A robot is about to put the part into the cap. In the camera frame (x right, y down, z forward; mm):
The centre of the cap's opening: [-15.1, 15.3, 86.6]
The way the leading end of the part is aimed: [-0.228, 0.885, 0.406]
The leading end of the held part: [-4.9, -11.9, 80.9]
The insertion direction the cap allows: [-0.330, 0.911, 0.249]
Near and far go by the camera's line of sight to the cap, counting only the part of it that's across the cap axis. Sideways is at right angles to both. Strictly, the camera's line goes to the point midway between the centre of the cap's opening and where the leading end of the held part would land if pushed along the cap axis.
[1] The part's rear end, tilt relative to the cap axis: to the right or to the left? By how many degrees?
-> left, 6 degrees

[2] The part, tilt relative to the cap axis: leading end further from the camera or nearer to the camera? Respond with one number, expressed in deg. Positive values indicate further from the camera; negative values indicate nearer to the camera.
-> 9

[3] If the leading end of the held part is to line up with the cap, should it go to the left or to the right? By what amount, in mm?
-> left, 0.5 mm

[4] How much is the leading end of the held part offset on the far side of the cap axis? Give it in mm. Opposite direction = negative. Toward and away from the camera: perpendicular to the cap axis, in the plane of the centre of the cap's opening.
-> 1.6
